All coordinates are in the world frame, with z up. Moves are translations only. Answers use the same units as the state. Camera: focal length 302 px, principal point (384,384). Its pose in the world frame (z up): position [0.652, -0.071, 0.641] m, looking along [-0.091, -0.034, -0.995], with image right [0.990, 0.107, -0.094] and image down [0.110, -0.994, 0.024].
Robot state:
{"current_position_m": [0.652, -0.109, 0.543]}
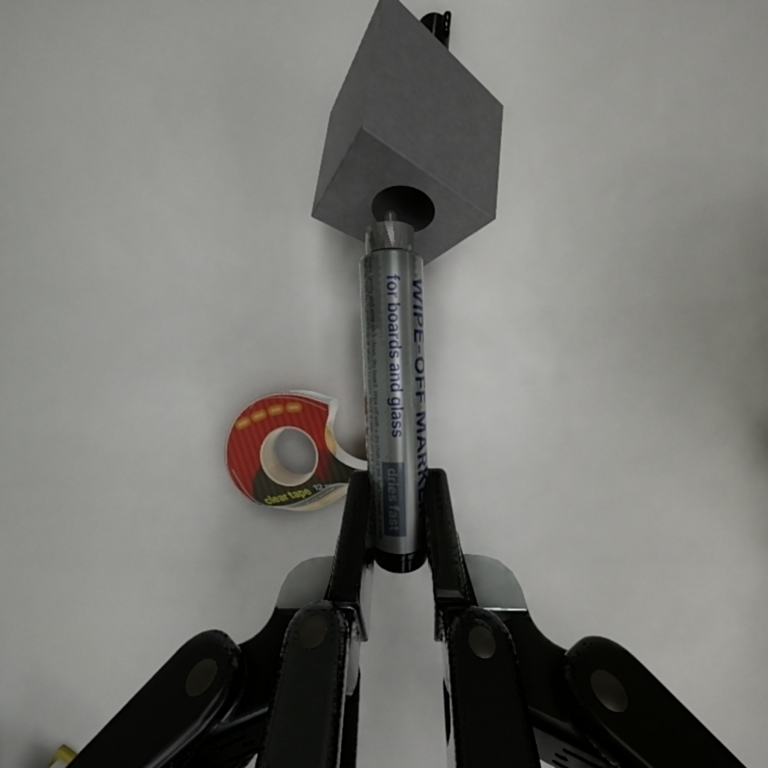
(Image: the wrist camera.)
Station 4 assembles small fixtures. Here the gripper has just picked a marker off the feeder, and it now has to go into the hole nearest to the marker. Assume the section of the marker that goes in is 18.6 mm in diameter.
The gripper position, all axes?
[0.652, -0.109, 0.543]
